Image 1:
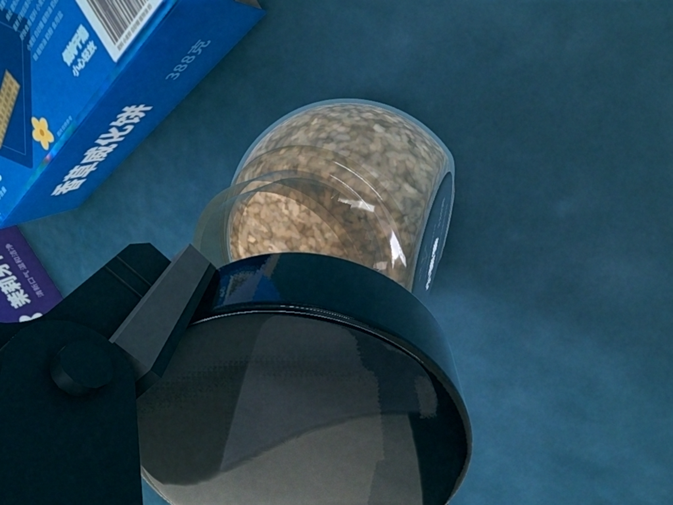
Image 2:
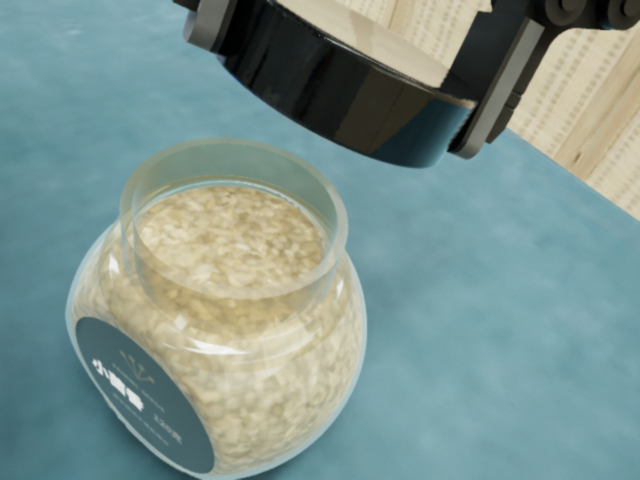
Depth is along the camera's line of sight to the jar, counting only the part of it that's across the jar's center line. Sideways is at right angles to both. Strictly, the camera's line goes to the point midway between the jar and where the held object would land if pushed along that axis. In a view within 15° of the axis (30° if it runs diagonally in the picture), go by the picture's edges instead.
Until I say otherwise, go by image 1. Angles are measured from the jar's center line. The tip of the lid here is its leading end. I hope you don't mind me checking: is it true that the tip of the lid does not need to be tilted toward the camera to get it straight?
No
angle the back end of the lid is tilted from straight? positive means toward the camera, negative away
+9°
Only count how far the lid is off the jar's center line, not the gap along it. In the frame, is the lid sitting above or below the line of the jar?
Below
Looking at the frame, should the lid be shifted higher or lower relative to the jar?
Higher
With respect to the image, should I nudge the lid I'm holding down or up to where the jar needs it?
up
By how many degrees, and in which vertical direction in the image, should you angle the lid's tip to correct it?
19° down
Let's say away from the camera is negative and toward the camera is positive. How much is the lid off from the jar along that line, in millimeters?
+11.0 mm
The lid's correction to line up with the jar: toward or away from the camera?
Away
